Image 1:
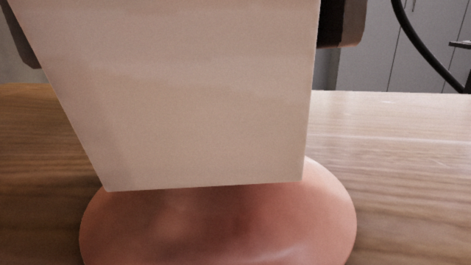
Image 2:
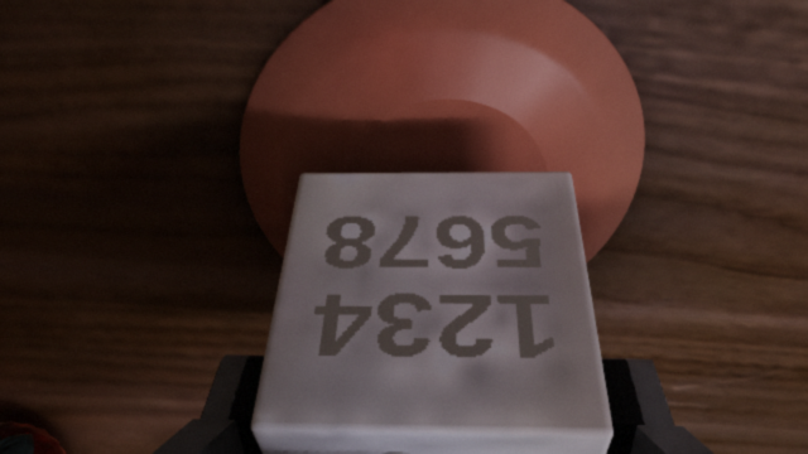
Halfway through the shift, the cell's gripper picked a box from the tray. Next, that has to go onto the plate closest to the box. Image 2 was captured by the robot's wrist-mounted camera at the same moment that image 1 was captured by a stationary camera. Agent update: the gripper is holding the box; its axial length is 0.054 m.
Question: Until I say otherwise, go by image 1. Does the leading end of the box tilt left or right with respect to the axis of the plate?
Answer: Right

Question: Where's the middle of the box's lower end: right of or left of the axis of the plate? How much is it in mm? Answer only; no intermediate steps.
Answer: 2.9 mm left

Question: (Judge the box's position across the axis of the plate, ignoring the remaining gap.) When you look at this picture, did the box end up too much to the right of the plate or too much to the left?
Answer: left

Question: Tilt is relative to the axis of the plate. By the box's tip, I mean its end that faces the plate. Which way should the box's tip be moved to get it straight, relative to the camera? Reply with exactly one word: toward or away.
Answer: toward

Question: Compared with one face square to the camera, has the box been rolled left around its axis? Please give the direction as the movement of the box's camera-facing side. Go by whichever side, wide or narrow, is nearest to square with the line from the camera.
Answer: Yes

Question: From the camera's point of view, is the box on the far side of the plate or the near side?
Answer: The near side

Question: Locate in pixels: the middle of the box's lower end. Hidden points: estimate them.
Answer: [209, 130]

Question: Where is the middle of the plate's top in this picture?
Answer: [219, 170]

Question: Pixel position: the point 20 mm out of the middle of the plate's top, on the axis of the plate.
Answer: [217, 121]

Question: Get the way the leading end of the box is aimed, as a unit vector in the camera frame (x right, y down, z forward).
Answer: [0.07, 0.81, 0.58]

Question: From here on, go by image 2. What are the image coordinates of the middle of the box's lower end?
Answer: [436, 255]

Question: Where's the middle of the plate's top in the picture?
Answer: [443, 195]

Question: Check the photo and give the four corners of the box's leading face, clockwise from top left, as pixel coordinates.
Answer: [299, 170], [572, 169], [544, 323], [332, 321]

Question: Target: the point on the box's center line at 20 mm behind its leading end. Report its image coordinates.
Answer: [434, 333]

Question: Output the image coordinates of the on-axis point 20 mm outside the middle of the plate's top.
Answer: [448, 246]

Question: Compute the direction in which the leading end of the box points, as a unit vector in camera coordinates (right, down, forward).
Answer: [0.04, -0.75, 0.66]

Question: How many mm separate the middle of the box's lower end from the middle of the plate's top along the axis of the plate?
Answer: 18.3 mm

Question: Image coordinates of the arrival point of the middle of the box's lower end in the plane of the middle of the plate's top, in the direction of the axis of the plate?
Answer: [432, 208]

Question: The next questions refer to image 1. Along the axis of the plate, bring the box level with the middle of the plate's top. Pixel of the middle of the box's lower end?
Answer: [212, 176]

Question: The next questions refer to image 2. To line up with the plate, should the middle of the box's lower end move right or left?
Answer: Right

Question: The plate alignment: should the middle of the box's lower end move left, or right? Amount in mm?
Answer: 2.7 mm right
